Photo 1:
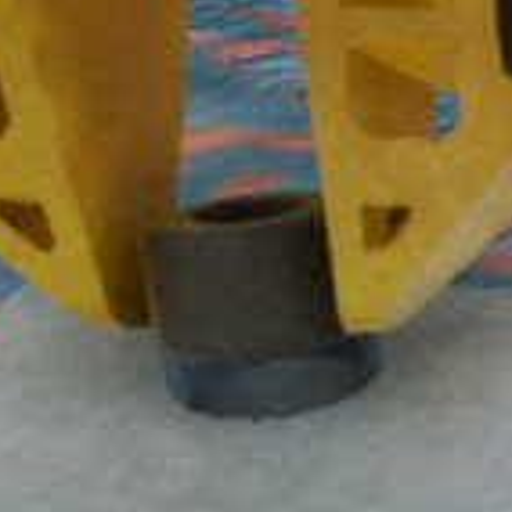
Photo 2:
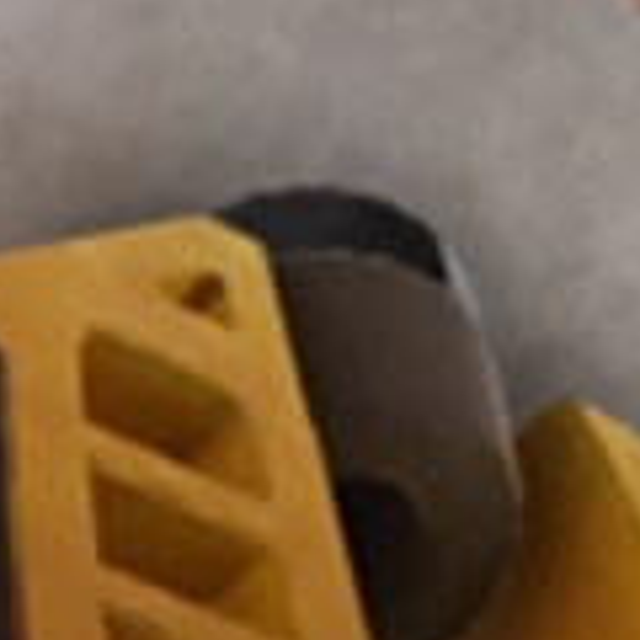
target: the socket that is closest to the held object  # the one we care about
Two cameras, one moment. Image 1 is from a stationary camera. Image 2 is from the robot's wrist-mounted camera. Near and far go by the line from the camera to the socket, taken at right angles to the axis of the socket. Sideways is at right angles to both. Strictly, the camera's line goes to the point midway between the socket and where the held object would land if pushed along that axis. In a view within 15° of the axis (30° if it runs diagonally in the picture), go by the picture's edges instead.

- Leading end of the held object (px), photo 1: (273, 328)
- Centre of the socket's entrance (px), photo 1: (276, 356)
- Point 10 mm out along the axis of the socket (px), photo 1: (261, 282)
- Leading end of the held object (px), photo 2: (301, 403)
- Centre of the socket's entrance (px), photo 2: (294, 375)
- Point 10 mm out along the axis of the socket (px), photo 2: (326, 446)
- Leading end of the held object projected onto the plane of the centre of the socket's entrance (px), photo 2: (289, 377)
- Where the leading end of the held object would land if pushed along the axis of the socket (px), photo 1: (279, 355)
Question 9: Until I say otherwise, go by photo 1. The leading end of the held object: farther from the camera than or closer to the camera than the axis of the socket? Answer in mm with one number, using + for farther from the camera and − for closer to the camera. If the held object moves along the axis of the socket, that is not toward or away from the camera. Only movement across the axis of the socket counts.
0
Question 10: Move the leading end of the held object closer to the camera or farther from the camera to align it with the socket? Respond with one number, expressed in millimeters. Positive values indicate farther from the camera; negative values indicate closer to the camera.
0
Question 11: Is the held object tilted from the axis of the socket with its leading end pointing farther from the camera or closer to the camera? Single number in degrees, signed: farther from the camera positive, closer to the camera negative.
-15
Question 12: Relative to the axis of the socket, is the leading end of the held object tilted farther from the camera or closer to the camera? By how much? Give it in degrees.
15° closer
